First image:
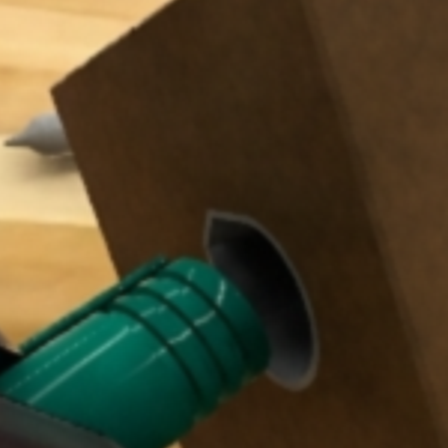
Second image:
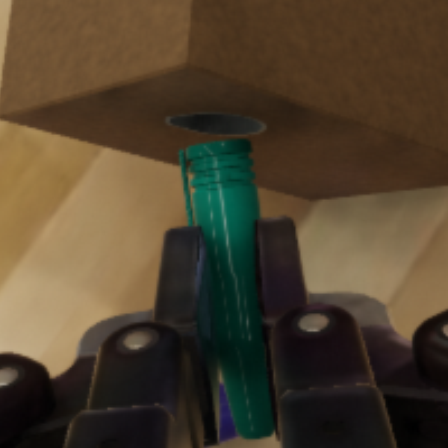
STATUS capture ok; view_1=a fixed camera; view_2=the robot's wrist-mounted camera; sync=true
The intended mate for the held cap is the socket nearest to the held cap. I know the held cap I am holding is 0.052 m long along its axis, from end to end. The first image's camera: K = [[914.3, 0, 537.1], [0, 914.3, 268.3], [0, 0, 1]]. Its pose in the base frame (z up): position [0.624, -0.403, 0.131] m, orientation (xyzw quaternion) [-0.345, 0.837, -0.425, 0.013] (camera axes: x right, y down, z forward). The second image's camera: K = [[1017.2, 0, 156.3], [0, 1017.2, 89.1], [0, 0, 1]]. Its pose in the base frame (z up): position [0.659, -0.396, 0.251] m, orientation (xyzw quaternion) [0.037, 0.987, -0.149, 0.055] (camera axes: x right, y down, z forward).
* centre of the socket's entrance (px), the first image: (257, 295)
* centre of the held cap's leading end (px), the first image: (219, 308)
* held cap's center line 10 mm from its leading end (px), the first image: (120, 380)
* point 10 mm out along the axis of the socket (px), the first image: (149, 336)
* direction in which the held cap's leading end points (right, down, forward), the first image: [0.58, -0.55, 0.61]
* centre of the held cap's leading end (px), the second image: (213, 143)
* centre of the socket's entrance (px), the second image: (215, 124)
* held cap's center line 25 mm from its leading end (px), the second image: (234, 281)
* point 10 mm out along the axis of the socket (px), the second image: (211, 177)
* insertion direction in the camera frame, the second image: [0.09, -0.96, 0.28]
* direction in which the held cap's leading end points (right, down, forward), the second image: [-0.14, -0.98, 0.14]
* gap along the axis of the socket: 4 mm
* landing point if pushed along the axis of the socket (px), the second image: (215, 123)
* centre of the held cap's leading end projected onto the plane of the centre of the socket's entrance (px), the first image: (258, 293)
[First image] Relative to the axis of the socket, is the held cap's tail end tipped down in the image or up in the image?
down
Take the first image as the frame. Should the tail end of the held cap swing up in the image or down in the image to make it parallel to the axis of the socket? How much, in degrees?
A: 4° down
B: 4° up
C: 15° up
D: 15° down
C
